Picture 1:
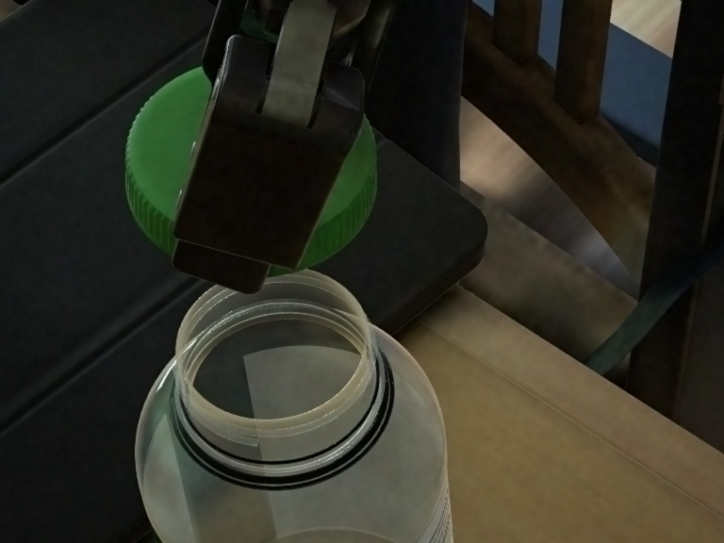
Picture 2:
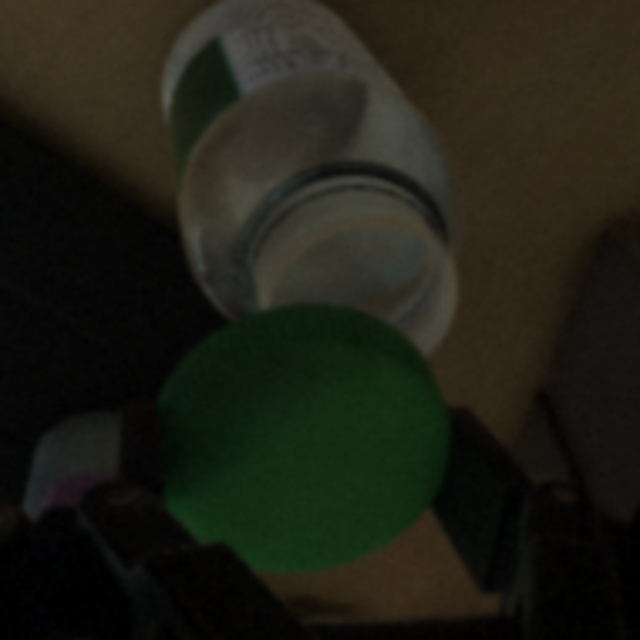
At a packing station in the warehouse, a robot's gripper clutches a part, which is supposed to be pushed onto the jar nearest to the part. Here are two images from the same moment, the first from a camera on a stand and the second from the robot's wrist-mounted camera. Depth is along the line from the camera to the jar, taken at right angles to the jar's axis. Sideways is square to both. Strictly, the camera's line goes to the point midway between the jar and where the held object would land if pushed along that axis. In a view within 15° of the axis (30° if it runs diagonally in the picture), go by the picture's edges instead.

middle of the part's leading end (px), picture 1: [251, 180]
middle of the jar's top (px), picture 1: [272, 342]
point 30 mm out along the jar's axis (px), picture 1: [259, 266]
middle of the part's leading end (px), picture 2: [299, 433]
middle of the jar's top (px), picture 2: [363, 311]
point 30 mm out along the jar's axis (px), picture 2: [395, 393]
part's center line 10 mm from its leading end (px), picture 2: [306, 464]
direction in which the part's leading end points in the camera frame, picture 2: [0.01, -0.61, 0.79]
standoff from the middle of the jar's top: 36.0 mm
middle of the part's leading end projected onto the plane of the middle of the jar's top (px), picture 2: [273, 328]
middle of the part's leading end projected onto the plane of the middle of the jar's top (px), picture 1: [267, 272]
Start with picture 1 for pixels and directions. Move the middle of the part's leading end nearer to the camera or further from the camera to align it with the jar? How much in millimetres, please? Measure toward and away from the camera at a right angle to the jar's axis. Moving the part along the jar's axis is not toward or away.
21.6 mm nearer
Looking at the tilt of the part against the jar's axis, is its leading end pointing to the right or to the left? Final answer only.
left
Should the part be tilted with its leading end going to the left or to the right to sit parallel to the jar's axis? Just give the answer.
right
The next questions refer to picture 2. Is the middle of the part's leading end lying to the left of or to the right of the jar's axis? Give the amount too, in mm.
21.4 mm left
